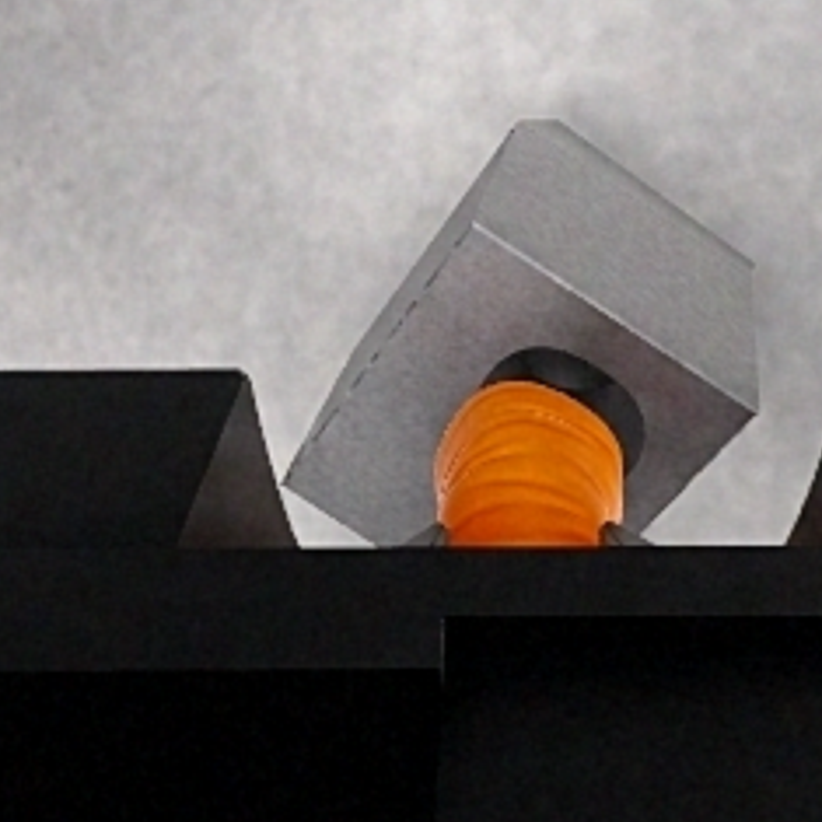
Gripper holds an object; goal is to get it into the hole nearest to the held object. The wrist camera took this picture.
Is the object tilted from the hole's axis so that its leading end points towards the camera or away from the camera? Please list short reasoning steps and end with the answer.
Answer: If it were straight, the object would be seen about 41° from end-on
It's seen about 34° from end-on
Its back end leans 41 - 34 = 7° towards the camera, so its leading end points away from the camera
Answer: Away
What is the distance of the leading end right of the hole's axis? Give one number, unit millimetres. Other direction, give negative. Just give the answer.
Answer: -3.2
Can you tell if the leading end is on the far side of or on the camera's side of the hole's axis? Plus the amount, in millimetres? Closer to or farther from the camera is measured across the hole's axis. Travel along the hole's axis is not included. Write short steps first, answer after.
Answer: Leading end at [524, 462], hole at [552, 426]
Gap along the axis ≈ 14.9 mm
Pushed straight in, it lands at [538, 407]
Its miss has a component of 15.1 px towards the camera
Scale that way ≈ 4.5 px/mm
Offset = 15.1 / 4.5 = 3.4 mm
Answer: Camera's side, 3.4 mm
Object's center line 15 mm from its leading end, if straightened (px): [508, 528]
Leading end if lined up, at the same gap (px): [539, 483]
